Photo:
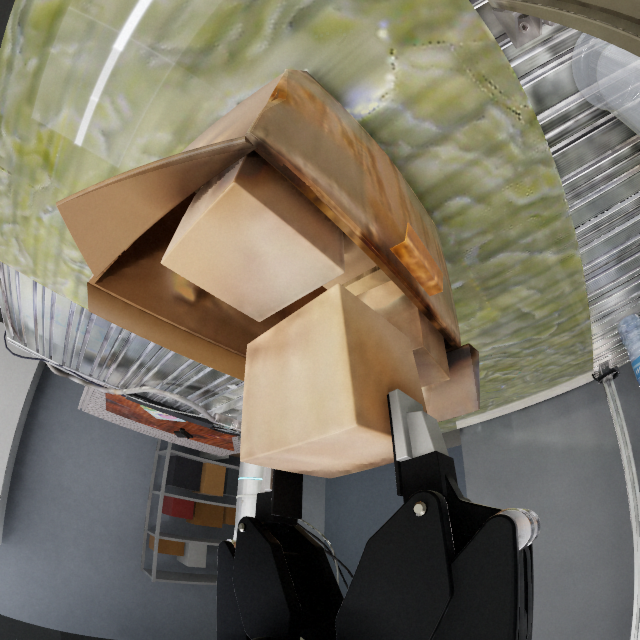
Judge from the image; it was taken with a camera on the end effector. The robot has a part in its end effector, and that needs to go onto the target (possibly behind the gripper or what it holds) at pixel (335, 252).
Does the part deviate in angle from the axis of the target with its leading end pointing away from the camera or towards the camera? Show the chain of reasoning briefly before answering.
If it were straight, the part would be seen about 58° from end-on
It's seen about 55° from end-on
Its tail end leans 58 - 55 = 3° towards the camera, so its leading end points away from the camera
Answer: Away
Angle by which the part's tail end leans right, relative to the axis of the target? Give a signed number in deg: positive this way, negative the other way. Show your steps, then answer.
Leading end at [329, 341]
50 mm back along its center line: [337, 443]
If it were straight, that would be at [328, 445]
The difference has a component of 9.6 px right
At about 2.5 px/mm, that's 9.6 / 2.5 = 3.8 mm
Its tail end leans asin(3.8 / 50) = 4° that way, so its leading end points left
Answer: 4
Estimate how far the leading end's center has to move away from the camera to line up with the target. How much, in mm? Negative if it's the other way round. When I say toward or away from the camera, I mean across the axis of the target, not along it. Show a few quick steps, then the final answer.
Leading end at [329, 341], target at [335, 252]
Gap along the axis ≈ 70.2 mm
Pushed straight on, it lands at [330, 243]
Its miss has a component of 8.9 px towards the camera
Scale that way ≈ 1.2 px/mm
Offset = 8.9 / 1.2 = 7.4 mm
Answer: 7.4
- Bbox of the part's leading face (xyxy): [246, 280, 409, 381]
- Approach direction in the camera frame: [0.02, -0.81, 0.58]
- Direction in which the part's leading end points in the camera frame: [-0.05, -0.77, 0.63]
